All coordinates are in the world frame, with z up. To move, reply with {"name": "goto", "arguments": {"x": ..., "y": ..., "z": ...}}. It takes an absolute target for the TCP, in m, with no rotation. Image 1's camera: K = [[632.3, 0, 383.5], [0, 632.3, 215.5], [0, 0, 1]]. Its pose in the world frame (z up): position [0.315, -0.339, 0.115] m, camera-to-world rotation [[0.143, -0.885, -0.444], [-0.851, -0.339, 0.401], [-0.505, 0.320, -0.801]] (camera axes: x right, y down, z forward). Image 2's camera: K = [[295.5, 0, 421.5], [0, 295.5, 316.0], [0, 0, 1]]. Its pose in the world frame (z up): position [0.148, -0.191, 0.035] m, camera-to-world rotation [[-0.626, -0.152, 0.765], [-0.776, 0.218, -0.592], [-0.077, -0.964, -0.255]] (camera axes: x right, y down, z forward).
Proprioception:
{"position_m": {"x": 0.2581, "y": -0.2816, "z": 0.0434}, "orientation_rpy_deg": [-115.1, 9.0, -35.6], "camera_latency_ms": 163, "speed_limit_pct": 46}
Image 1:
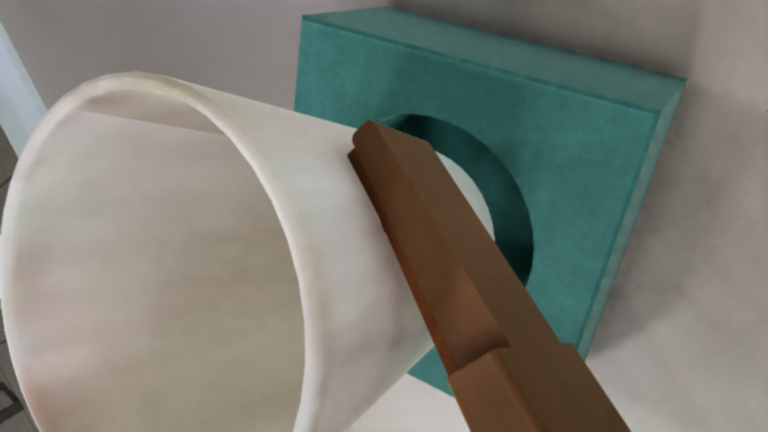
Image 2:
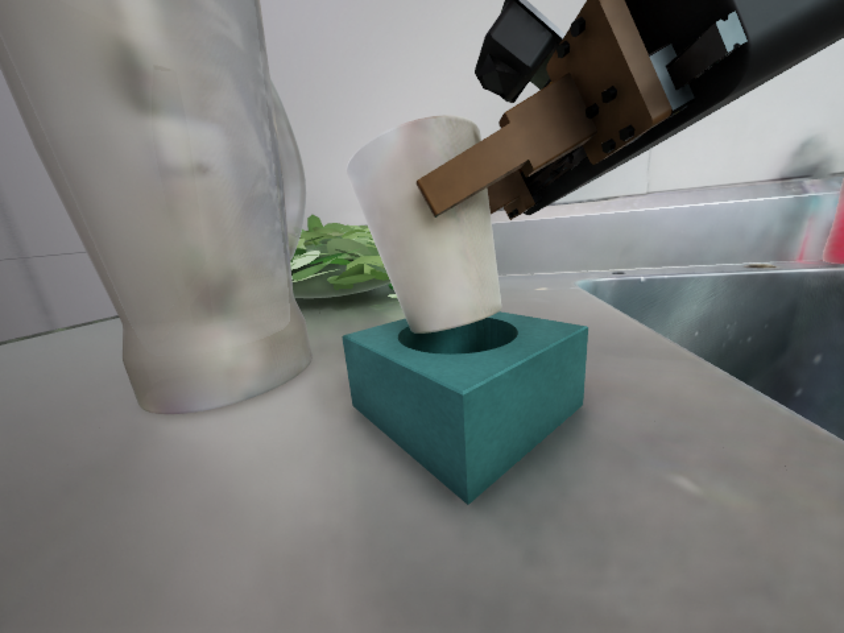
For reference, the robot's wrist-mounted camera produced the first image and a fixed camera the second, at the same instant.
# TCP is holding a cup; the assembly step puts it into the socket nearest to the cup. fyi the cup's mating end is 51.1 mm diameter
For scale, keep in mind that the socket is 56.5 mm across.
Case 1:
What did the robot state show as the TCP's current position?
{"x": 0.2581, "y": -0.2816, "z": 0.0434}
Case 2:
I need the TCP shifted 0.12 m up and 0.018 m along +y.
{"name": "goto", "arguments": {"x": 0.2581, "y": -0.2636, "z": 0.1634}}
